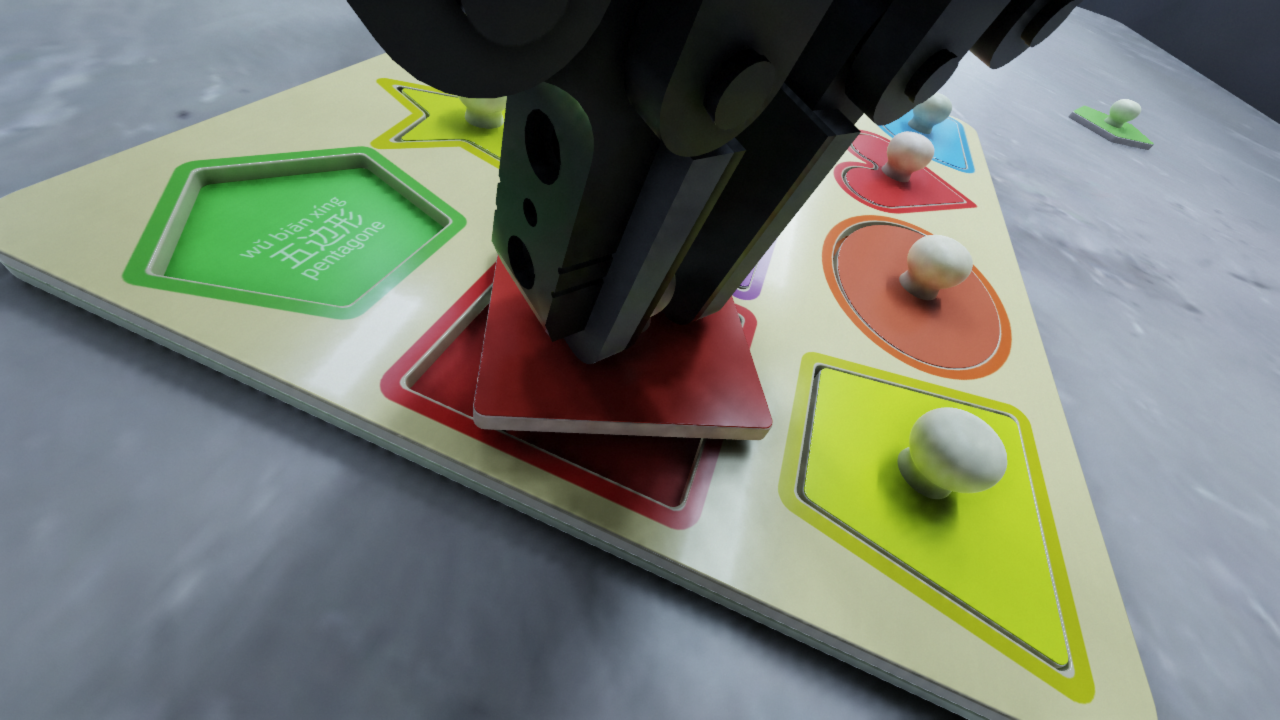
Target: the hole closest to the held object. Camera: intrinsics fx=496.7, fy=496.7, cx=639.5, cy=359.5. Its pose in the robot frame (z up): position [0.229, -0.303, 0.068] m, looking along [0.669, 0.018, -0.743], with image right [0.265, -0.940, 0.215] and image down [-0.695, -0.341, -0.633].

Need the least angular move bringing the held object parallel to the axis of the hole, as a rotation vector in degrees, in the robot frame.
[1, -2, 0]
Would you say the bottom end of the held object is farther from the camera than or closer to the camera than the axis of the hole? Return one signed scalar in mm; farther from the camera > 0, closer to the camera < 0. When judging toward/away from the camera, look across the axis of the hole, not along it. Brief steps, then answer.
Leading end at (619, 329), hole at (598, 345)
Gap along the axis ≈ 2.2 mm
Pushed straight in, it lands at (617, 338)
Its miss has a component of 11.5 px farther from the camera
Scale that way ≈ 4.32 px/mm
Offset = 11.5 / 4.32 = 2.7 mm
Answer: 2.7
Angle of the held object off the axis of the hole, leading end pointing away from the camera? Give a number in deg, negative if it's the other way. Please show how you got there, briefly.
Leading end at (619, 329)
10 mm back along its center line: (631, 283)
If it were straight, that would be at (631, 285)
The difference has a component of 1.6 px farther from the camera
At about 4.23 px/mm, that's 1.6 / 4.23 = 0.4 mm
Its back end leans asin(0.4 / 10) = 2° that way, so its leading end points closer to the camera
Answer: -2
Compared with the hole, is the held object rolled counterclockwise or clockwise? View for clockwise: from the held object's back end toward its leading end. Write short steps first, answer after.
Across its leading end, its midline runs from (489, 318) to (736, 340)
Matched to the hole, that would run from (507, 283) to (737, 378)
So it's rolled about 25° counterclockwise
Answer: Counterclockwise
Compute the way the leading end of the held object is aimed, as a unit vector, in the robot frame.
[-0.04, -0.01, -1.00]
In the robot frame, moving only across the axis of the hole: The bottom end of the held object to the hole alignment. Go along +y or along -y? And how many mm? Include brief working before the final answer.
Move right ≈ -2.8 mm, along [0.13, -0.99, 0.00]
Move farther from the camera ≈ -2.7 mm, along [0.99, 0.13, 0.00]
y: -2.8 × -0.99 + -2.7 × 0.13 = 2.4 mm
Answer: +y, 2.4 mm
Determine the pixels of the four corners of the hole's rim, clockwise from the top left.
(542, 232), (744, 316), (681, 512), (398, 384)
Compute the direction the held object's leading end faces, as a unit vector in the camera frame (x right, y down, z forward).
[-0.21, 0.66, 0.72]
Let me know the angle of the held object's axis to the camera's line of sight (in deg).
47°
